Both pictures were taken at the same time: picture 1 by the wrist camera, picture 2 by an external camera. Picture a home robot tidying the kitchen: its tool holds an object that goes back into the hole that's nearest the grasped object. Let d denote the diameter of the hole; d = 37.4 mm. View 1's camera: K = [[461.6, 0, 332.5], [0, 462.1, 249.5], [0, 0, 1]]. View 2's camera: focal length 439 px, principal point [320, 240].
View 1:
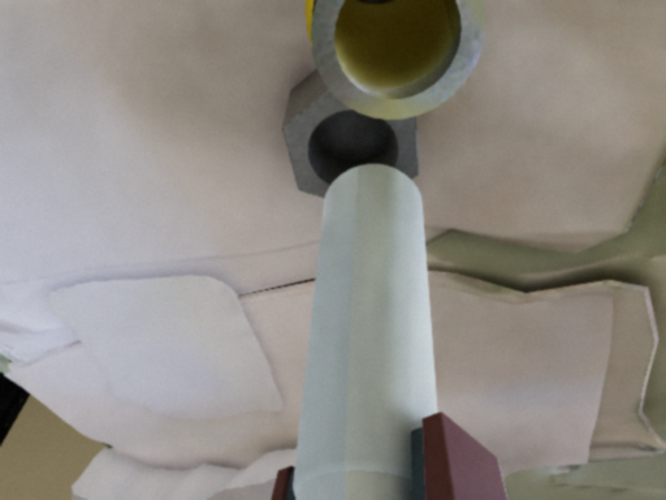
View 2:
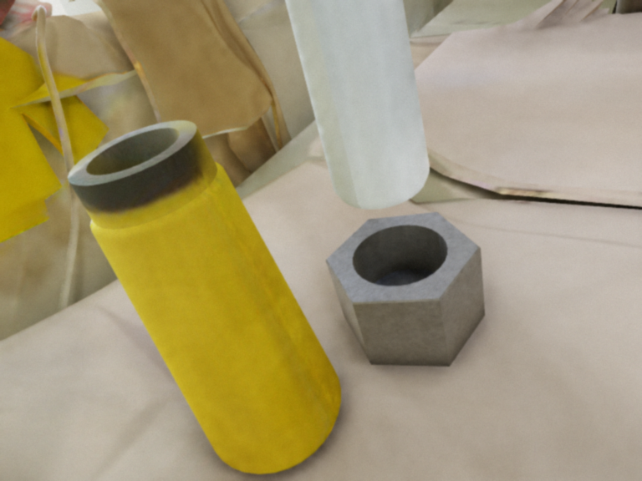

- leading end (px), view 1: [372, 202]
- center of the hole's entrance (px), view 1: [352, 152]
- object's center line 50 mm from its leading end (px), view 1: [371, 297]
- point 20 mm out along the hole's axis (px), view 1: [352, 179]
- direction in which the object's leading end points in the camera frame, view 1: [0.08, -0.63, 0.77]
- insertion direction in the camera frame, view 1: [0.03, -0.67, 0.74]
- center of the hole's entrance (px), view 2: [398, 253]
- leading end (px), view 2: [381, 182]
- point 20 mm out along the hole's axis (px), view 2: [390, 212]
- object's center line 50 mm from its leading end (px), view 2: [353, 48]
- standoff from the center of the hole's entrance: 28 mm
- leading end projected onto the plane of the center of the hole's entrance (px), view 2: [393, 240]
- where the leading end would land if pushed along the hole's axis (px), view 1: [370, 163]
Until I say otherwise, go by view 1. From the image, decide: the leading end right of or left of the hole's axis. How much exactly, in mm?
right, 7 mm
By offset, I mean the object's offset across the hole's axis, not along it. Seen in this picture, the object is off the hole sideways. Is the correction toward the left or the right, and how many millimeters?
Toward the left, 7 mm
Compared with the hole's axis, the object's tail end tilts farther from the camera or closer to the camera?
closer
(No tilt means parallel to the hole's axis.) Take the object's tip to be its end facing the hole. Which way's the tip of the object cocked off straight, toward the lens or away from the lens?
Away
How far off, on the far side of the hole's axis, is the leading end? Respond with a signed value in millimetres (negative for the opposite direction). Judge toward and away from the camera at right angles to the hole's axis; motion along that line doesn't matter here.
6
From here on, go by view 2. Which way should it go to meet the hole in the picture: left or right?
Right
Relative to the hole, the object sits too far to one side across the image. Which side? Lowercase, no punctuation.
left
